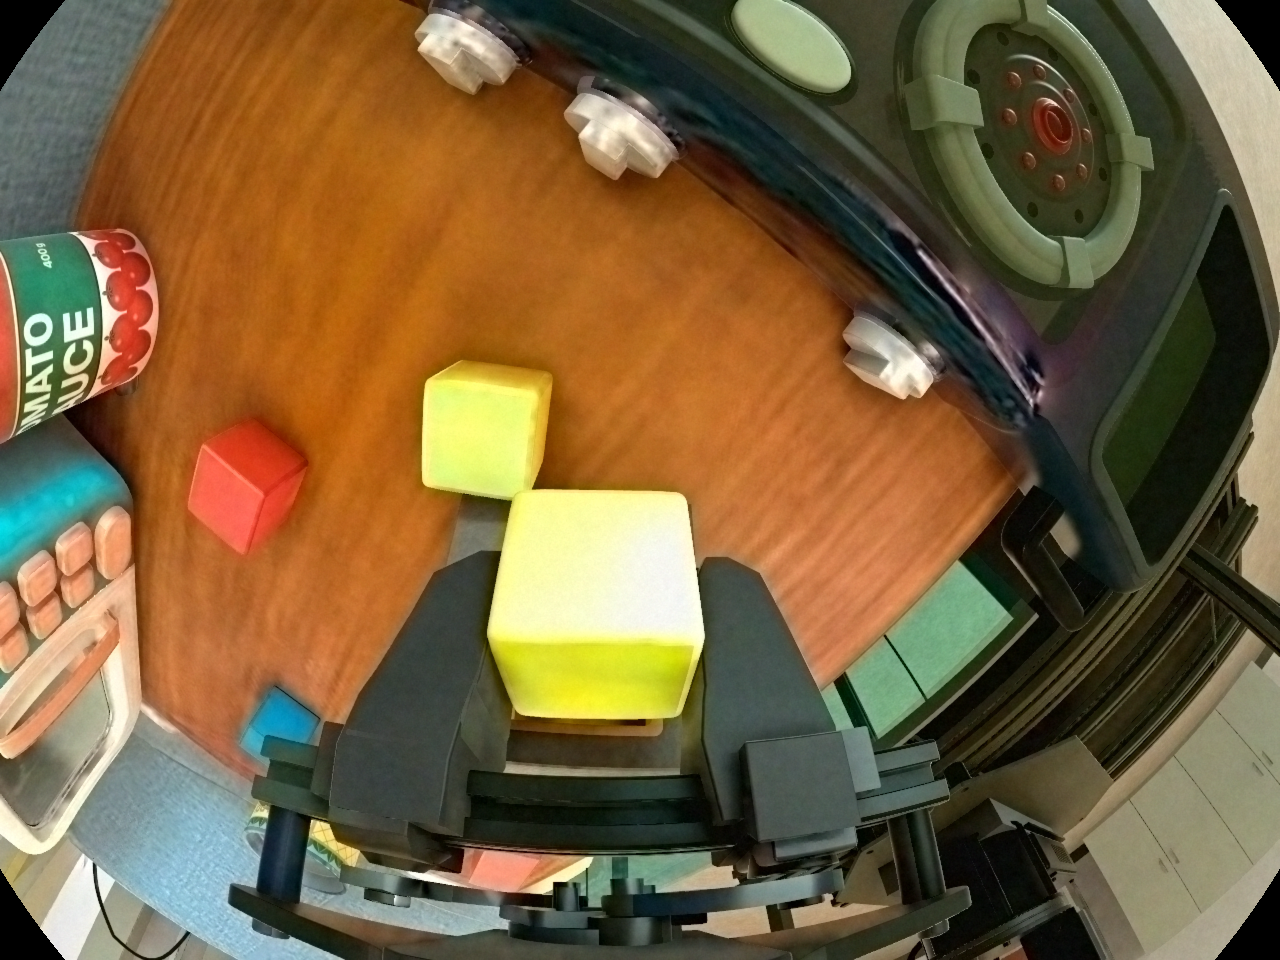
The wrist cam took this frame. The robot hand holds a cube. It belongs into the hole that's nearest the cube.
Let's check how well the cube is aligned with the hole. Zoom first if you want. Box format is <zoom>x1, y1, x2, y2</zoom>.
<zoom>470, 460, 810, 800</zoom>
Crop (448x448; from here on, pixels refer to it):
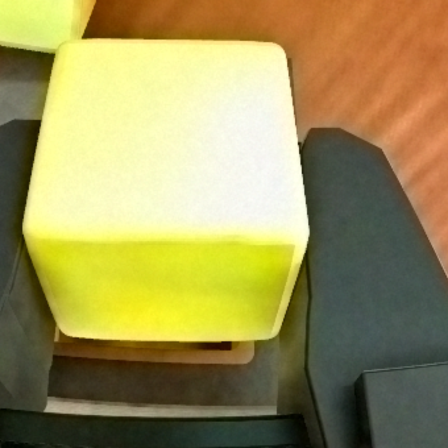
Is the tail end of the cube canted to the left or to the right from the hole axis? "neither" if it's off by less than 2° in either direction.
neither
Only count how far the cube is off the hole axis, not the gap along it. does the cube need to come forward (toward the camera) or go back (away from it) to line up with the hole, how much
back, 6.3 mm
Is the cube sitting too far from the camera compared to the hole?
No
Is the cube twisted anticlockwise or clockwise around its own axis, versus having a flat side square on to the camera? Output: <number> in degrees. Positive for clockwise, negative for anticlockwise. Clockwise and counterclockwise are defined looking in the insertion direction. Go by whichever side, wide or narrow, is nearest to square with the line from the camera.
3
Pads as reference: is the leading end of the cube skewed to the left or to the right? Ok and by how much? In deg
right, 1°
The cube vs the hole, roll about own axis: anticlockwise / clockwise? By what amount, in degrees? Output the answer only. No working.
anticlockwise, 1°
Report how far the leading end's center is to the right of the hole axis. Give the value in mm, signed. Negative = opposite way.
4.3
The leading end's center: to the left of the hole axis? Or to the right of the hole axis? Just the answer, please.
right
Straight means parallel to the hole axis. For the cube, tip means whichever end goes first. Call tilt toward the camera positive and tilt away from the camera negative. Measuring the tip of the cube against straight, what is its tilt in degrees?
+8°
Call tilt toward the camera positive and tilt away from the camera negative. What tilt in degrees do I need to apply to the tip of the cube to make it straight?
-8°
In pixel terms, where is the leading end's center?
(170, 251)
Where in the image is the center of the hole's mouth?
(143, 257)
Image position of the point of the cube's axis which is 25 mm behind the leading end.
(166, 146)
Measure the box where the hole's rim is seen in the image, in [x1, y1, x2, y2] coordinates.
[39, 171, 239, 350]
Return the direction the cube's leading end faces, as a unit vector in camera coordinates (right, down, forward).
[-0.04, 0.75, 0.67]
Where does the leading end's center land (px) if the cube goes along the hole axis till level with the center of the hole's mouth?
(171, 290)
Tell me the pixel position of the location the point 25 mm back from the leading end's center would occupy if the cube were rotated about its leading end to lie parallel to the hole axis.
(169, 171)
